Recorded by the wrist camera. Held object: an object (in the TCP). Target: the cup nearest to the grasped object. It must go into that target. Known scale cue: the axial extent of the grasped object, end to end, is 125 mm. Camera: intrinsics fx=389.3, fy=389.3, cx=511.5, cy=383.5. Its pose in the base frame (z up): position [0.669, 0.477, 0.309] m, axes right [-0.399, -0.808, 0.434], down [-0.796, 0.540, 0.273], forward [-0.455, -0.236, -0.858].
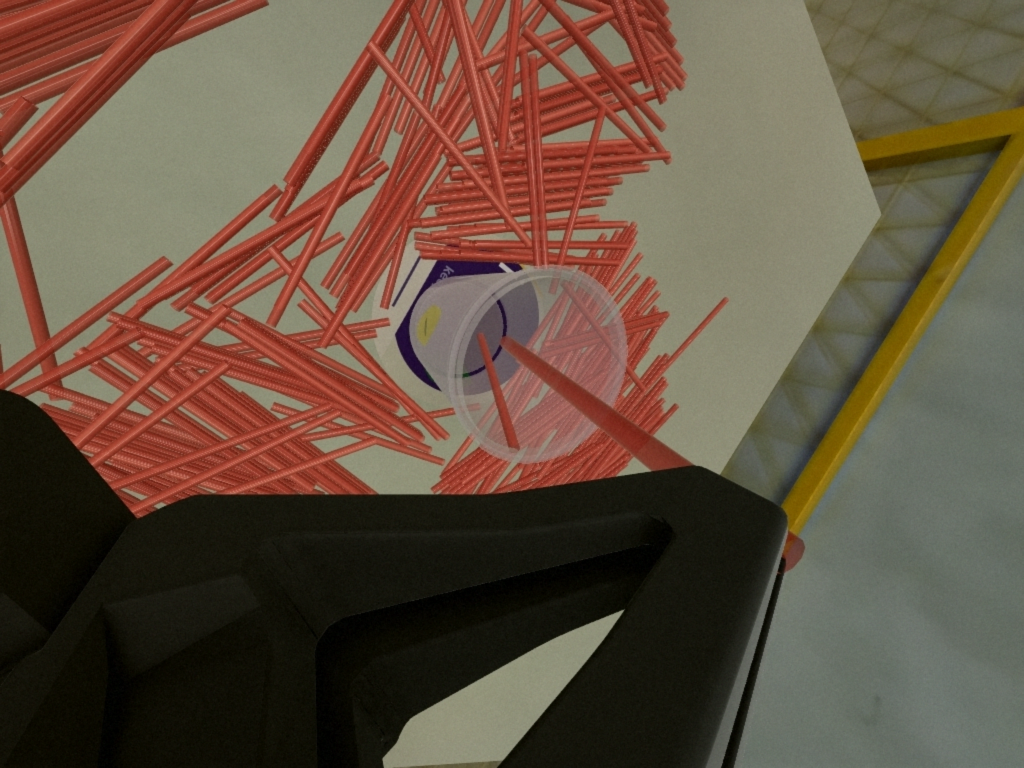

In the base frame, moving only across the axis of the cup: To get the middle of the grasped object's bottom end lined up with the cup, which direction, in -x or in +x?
-x
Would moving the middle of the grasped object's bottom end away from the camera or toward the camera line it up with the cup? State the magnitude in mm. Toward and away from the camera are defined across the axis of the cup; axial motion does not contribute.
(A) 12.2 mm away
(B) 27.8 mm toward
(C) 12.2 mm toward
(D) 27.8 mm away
D
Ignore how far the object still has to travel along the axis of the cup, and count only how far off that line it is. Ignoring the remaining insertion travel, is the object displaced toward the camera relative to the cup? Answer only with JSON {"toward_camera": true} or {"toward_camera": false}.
{"toward_camera": true}
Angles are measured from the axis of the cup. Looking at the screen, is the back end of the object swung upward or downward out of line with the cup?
downward
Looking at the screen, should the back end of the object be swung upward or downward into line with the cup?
upward
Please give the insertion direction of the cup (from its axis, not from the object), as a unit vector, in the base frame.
[0.00, 0.00, -1.00]
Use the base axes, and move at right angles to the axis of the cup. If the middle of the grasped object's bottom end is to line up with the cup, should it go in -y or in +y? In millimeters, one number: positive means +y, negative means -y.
-13.4
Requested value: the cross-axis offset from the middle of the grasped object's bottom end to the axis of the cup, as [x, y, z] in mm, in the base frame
[-24.6, -13.4, 0.0]
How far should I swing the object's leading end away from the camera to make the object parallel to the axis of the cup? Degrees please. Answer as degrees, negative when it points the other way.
-6
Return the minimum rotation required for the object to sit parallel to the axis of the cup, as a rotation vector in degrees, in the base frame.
[8, -2, 0]
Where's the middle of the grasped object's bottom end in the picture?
(506,342)
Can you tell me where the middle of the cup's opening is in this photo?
(549,371)
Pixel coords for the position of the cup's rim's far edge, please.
(610,398)
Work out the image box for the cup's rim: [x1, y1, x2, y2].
[463, 277, 621, 455]
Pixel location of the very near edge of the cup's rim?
(471,336)
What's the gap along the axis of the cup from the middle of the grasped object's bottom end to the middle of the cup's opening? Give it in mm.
2.6 mm
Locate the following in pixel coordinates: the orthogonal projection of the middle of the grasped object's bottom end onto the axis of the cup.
(552,372)
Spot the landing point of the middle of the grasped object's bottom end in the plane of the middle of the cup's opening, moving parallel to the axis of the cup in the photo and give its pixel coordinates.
(503,341)
